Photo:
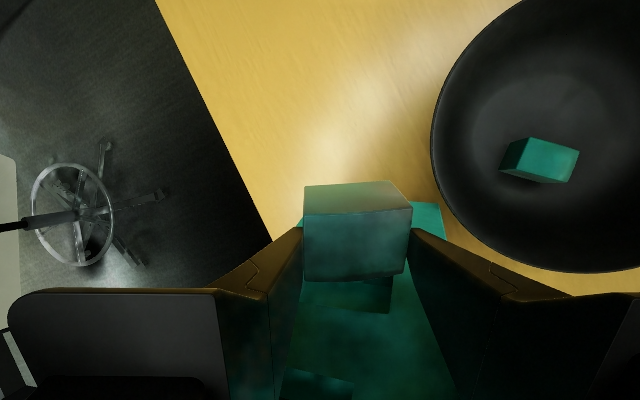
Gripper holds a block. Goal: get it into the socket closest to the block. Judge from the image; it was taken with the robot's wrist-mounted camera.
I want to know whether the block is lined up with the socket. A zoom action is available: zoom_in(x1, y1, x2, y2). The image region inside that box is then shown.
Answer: zoom_in(230, 160, 440, 370)
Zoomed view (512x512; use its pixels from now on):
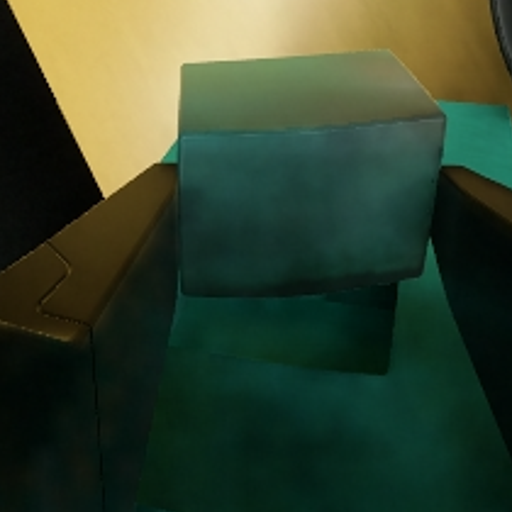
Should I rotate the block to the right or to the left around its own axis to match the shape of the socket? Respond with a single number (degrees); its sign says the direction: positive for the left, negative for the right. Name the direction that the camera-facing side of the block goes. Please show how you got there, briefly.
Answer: Across its leading end, its midline runs from (181, 246) to (397, 234)
Matched to the socket, that would run from (186, 225) to (402, 256)
So it's rolled about 20° to the right
Answer: 20
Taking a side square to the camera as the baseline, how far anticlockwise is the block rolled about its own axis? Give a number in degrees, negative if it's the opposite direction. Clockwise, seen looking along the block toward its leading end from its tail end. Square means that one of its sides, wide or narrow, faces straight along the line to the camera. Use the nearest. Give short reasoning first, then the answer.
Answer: Across its leading end, its midline runs from (181, 246) to (397, 234)
Square to the camera, that would run from (182, 234) to (401, 246)
So it's rolled about 10° anticlockwise
Answer: 10
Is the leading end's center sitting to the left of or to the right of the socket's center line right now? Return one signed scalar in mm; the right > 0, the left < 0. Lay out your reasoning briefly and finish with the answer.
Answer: Leading end at (290, 240), socket at (274, 288)
Gap along the axis ≈ 14.5 mm
Pushed straight in, it lands at (289, 305)
Its miss has a component of 15.1 px to the right
Scale that way ≈ 5.27 px/mm
Offset = 15.1 / 5.27 = 2.9 mm
Answer: 2.9
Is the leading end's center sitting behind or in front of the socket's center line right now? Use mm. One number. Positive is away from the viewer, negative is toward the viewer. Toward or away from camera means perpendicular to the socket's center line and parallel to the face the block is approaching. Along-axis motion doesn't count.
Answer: -5.0
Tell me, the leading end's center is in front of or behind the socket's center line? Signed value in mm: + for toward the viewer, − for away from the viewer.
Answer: 5.0
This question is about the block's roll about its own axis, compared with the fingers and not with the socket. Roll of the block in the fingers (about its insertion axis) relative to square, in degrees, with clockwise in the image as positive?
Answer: -4°
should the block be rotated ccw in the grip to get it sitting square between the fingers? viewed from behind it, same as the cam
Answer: no
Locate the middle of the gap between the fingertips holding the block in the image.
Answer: (293, 195)
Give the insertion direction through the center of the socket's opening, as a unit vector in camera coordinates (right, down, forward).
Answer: [0.03, 0.92, 0.39]
